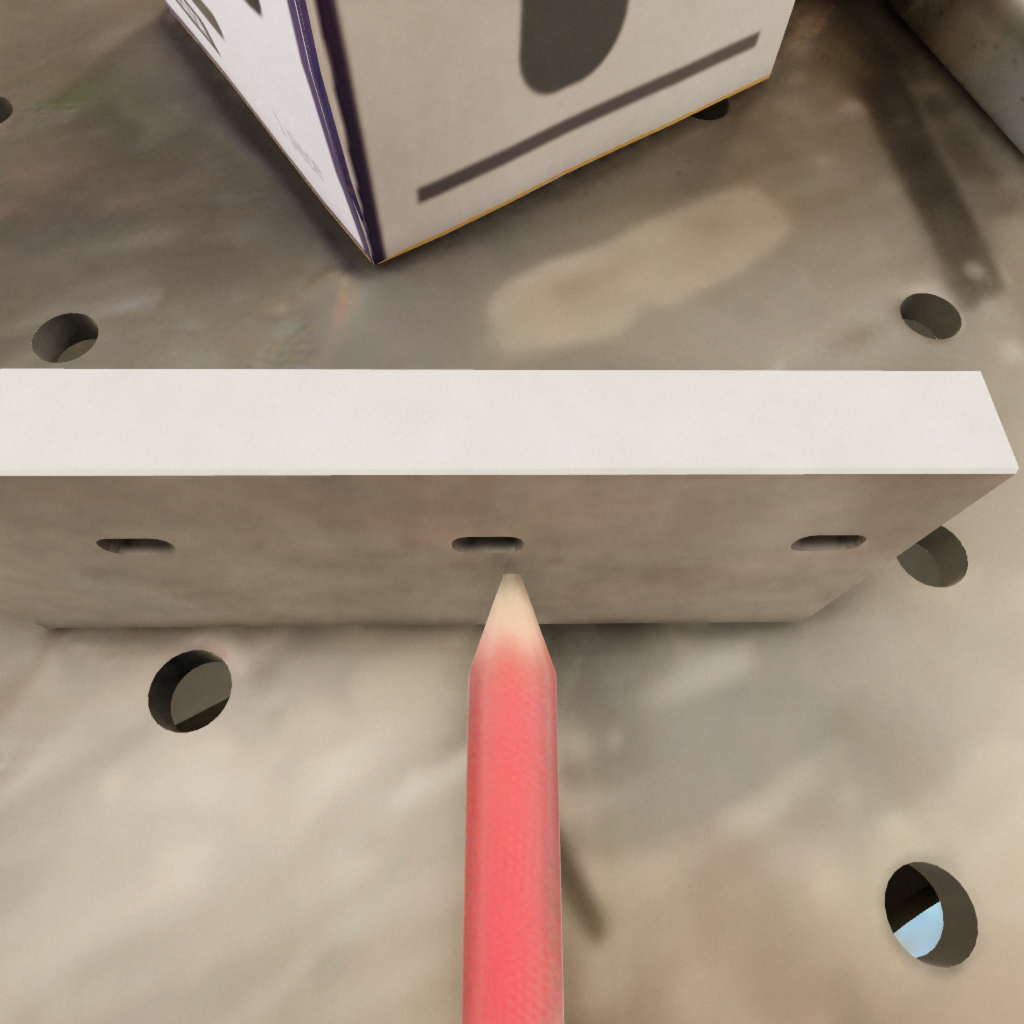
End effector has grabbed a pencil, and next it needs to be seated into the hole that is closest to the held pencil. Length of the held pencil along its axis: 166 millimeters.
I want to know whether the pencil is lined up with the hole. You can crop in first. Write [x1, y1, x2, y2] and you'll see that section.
[320, 430, 700, 810]
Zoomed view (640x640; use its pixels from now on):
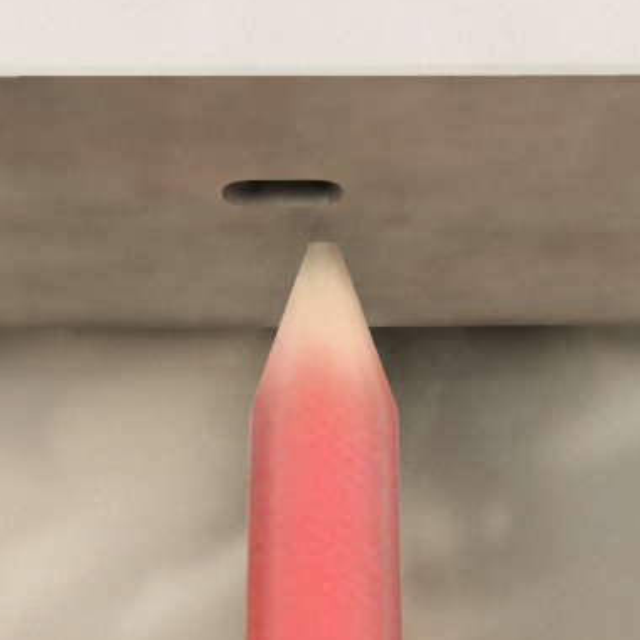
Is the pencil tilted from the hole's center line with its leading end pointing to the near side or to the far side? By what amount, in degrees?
near side, 7 deg
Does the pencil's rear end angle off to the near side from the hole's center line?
no
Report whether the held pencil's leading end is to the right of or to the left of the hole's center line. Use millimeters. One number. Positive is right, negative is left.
+4
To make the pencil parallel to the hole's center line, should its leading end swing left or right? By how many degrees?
left, 1 deg
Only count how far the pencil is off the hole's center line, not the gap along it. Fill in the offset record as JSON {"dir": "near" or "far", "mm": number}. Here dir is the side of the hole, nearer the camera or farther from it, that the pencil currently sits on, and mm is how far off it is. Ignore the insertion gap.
{"dir": "far", "mm": 5}
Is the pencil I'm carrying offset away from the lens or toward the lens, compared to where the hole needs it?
It's offset away from the lens.
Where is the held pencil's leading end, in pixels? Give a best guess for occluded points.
(323, 243)
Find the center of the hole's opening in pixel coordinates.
(282, 193)
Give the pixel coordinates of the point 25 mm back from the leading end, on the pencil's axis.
(324, 534)
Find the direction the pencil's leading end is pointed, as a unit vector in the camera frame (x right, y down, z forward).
[0.00, -0.94, 0.33]
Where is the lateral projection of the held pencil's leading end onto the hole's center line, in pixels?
(282, 225)
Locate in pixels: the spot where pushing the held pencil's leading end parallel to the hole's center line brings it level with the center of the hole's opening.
(322, 213)
